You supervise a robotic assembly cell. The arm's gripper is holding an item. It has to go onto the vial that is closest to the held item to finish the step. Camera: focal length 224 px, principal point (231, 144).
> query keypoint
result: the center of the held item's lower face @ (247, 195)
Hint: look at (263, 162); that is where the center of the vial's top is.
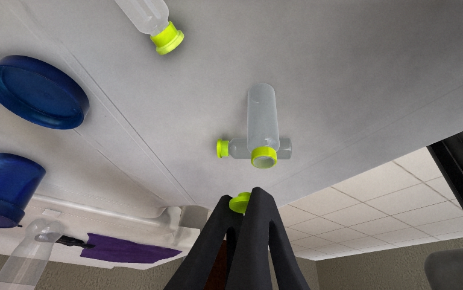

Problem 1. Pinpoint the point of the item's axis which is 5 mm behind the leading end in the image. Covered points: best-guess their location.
(246, 205)
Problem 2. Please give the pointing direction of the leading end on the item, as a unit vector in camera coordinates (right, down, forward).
[0.08, -0.81, 0.59]
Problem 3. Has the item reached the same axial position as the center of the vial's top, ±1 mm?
no
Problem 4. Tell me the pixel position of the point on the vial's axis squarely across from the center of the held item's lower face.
(264, 194)
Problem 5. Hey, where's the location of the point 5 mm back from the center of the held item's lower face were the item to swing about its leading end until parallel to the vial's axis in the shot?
(247, 205)
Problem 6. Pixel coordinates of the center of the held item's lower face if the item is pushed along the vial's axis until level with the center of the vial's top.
(247, 164)
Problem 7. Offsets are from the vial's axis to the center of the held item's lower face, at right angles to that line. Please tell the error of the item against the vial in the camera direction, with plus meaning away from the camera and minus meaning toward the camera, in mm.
+2 mm
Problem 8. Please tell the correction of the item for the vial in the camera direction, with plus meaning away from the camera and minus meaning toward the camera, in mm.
-2 mm
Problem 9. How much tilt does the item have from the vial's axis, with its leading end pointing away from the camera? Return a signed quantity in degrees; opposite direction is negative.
-1
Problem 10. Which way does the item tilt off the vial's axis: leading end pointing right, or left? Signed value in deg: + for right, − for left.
1
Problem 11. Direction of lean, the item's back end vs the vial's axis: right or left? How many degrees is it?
1 degree left
